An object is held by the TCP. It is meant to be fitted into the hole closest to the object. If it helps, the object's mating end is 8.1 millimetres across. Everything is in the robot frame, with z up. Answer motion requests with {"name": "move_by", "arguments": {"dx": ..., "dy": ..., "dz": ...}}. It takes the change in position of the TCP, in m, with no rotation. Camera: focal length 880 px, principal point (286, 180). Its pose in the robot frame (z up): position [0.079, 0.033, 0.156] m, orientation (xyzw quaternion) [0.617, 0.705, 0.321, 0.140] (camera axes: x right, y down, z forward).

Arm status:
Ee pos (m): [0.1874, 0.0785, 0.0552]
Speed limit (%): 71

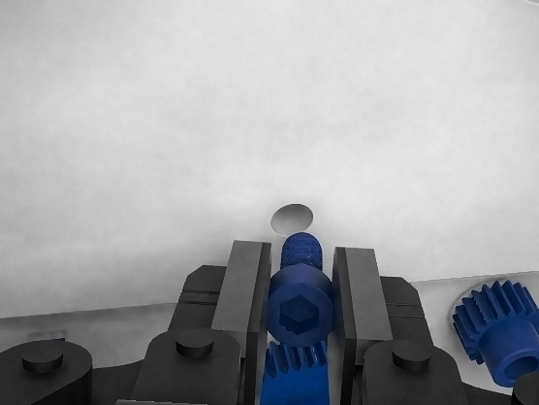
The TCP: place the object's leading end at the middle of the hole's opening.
{"name": "move_by", "arguments": {"dx": 0.0003, "dy": 0.0000, "dz": -0.0097}}
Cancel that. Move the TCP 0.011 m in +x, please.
{"name": "move_by", "arguments": {"dx": 0.0110, "dy": 0.0000, "dz": 0.0000}}
